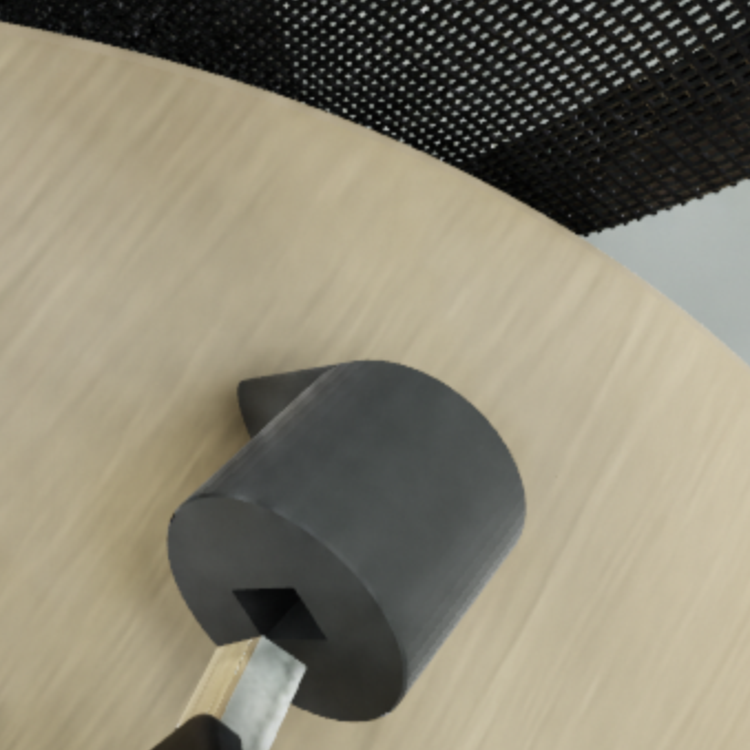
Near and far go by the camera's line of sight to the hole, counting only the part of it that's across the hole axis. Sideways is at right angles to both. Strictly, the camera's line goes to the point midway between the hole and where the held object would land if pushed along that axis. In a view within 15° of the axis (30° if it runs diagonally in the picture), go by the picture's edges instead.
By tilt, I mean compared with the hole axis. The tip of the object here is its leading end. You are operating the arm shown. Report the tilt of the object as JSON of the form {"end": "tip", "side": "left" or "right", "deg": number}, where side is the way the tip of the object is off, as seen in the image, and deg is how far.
{"end": "tip", "side": "left", "deg": 15}
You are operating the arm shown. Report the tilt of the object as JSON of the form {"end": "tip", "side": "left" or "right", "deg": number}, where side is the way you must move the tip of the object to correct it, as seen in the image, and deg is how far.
{"end": "tip", "side": "right", "deg": 15}
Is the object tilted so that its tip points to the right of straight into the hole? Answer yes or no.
no
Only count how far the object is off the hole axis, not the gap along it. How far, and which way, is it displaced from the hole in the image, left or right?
2.5 mm right
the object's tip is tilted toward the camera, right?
yes
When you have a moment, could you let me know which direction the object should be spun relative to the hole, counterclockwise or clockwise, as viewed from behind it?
Clockwise
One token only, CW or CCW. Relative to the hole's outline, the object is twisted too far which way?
CCW
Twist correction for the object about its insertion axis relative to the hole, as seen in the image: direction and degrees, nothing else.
clockwise 12°
